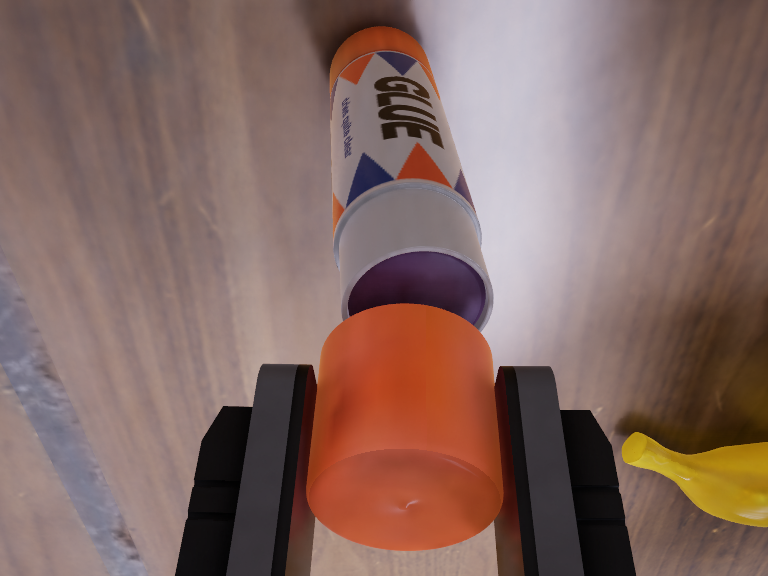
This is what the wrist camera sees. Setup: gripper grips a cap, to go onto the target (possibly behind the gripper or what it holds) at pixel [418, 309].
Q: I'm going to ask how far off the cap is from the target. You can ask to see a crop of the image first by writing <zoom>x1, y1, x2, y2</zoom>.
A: <zoom>210, 80, 610, 480</zoom>
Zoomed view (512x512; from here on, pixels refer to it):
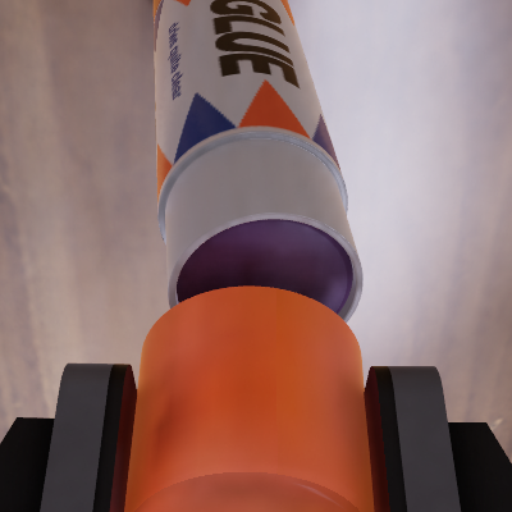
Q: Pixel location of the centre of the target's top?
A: (266, 293)
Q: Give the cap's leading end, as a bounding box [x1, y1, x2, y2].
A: [141, 285, 361, 431]
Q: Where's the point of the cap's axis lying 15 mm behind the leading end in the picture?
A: (249, 466)
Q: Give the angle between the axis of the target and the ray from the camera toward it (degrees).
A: 41.4°
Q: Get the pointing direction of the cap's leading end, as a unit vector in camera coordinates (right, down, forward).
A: [0.03, -0.68, 0.74]
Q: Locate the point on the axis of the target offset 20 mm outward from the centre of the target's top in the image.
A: (285, 413)
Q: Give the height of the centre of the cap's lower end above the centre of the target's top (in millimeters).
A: 7 mm
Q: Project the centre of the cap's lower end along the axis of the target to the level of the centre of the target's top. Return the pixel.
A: (245, 324)
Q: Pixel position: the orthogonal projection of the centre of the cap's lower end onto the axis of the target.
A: (272, 332)
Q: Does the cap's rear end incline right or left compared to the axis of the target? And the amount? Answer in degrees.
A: Left, 6.2°
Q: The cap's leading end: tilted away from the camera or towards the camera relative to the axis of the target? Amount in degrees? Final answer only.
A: Towards, 2.5°
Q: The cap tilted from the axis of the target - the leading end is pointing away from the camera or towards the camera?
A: Towards
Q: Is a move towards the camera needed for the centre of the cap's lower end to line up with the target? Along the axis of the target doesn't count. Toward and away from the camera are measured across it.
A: Yes
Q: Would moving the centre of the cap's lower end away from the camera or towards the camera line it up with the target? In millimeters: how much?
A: Towards, 5 mm
